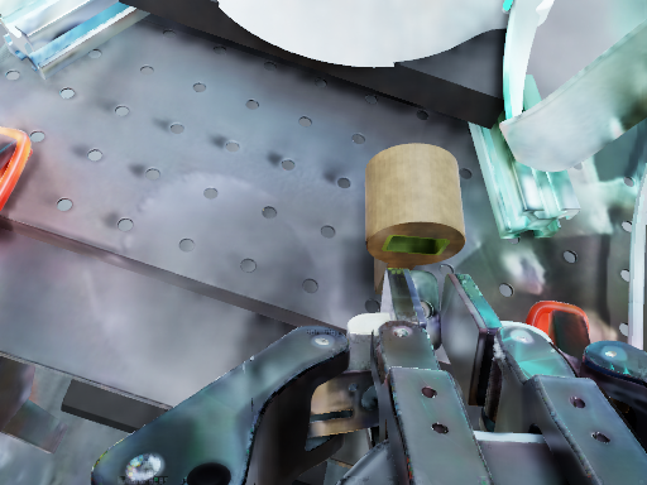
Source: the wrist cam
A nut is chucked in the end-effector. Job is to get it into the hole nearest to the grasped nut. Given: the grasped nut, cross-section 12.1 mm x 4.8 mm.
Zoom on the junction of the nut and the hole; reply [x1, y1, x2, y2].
[360, 200, 490, 330]
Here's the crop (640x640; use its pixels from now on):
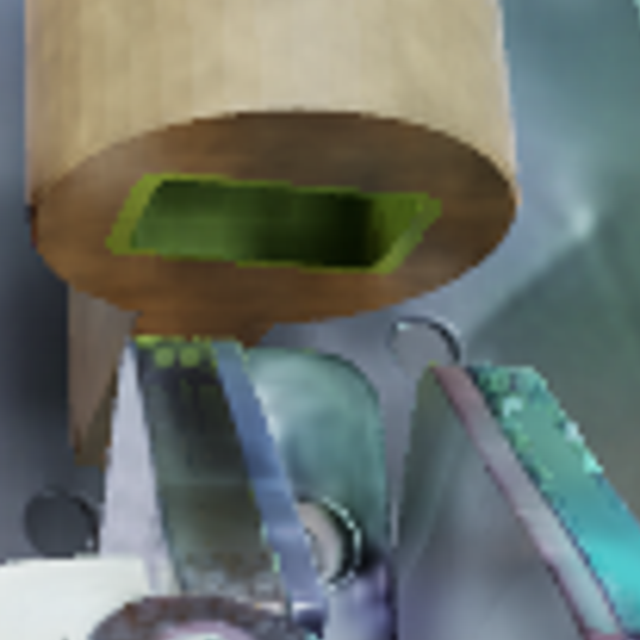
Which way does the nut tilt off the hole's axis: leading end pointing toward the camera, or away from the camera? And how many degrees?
toward, 6°
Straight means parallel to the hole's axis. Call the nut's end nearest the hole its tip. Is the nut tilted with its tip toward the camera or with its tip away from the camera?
It's tilted 6° with its tip toward the camera.
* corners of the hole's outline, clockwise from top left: (161, 177), (427, 201), (375, 270), (122, 249)
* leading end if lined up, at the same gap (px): (278, 343)
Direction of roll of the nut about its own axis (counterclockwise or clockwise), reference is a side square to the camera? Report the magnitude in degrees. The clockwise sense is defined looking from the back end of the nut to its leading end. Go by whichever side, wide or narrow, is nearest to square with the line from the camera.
clockwise, 21°
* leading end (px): (279, 357)
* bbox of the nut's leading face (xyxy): [192, 341, 367, 374]
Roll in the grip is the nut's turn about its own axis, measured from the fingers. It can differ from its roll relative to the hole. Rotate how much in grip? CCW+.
+9°
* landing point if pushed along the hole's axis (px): (272, 241)
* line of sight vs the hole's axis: 63°
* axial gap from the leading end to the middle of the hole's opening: 9 mm
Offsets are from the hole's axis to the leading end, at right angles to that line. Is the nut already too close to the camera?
No
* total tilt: 6°
